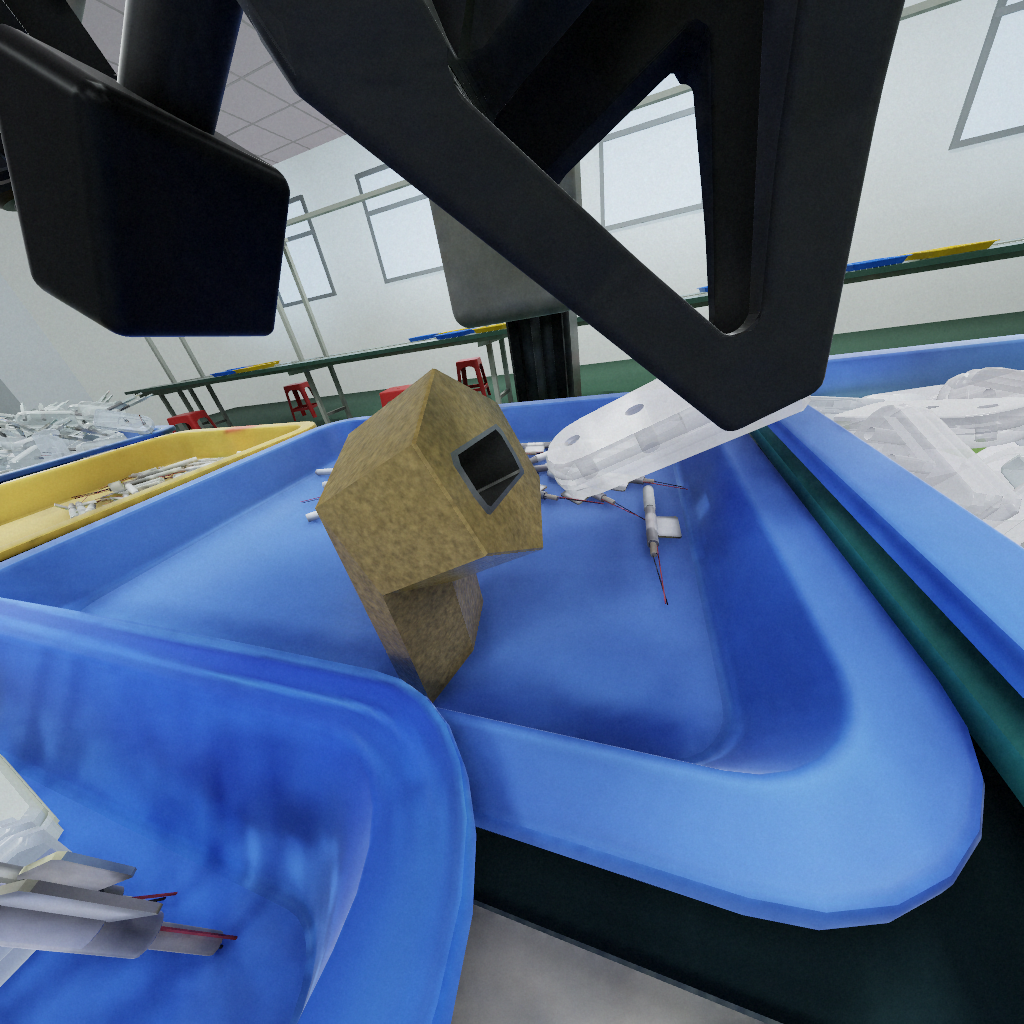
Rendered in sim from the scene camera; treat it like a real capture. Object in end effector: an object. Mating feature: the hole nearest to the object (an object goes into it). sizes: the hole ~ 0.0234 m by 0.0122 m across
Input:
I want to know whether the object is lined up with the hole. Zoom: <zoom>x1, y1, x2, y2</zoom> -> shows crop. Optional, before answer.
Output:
<zoom>330, 300, 700, 670</zoom>
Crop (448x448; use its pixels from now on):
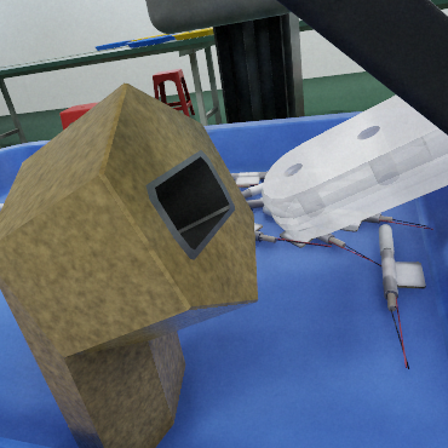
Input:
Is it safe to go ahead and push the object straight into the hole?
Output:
Not yet. Swing the object's back end 4° nearer to the camera, pivoting on its leading end. Twist it 15° clockwise, as seen from its back end. Shift the object 7.6 mm toward the top of the picture and 10.7 mm nearer to the camera. Then push it straight in.
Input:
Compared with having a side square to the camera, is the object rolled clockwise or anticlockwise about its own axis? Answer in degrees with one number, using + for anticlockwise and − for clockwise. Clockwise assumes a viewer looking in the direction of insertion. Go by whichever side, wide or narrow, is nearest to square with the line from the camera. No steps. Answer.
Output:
27
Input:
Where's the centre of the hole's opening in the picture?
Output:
[197, 199]
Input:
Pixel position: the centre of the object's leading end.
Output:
[270, 206]
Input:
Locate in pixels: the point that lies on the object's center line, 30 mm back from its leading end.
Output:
[425, 134]
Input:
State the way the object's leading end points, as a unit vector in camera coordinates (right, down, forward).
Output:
[-0.83, 0.36, 0.42]
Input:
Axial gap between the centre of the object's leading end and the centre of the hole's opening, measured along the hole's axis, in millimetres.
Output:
8.3 mm
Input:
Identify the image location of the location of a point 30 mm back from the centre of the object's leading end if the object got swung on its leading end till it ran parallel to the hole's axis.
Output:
[425, 133]
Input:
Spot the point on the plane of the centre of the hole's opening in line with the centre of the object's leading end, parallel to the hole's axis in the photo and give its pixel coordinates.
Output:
[236, 223]
